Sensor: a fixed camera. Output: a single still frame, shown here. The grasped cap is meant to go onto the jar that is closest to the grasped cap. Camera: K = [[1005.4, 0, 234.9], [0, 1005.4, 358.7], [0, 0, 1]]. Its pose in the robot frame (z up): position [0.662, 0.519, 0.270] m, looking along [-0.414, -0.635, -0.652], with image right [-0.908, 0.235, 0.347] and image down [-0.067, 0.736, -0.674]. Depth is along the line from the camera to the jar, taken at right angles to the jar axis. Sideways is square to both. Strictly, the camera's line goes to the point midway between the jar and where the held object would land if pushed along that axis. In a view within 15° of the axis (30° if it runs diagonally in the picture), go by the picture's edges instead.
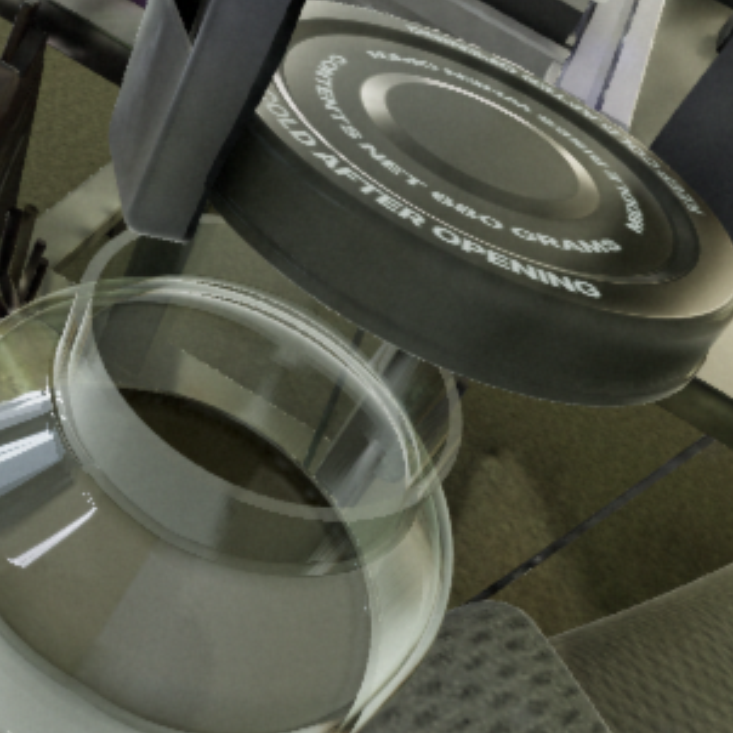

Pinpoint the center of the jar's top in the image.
[278, 349]
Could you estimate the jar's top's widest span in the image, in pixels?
417
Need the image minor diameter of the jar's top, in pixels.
266
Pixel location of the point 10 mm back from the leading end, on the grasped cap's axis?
[484, 135]
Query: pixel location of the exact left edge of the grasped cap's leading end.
[196, 79]
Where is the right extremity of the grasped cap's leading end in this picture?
[701, 343]
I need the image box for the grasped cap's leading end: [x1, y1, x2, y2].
[173, 62, 700, 409]
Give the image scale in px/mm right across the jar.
6.8
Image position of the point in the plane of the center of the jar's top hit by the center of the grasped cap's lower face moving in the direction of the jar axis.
[323, 399]
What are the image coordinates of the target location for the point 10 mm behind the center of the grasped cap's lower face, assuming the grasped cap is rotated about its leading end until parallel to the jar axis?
[485, 139]
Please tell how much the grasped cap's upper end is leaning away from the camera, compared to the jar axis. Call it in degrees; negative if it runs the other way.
4.6
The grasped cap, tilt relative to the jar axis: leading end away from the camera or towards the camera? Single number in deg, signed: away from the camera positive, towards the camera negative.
-4.6
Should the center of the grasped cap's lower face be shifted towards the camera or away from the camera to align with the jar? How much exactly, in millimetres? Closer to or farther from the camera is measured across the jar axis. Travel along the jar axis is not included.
4.7 mm away
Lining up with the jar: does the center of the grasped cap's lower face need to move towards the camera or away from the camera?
Away
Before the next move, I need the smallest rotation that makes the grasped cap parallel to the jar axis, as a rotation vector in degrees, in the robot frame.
[-5, 1, 0]
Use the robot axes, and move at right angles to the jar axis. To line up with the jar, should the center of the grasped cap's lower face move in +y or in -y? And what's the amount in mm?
9.4 mm -y
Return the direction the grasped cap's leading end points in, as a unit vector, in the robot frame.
[0.02, 0.08, -1.00]
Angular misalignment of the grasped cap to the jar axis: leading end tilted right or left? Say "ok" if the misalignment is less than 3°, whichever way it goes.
ok
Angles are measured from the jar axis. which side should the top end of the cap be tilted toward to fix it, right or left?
right
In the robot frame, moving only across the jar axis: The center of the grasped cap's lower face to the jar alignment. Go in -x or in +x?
+x
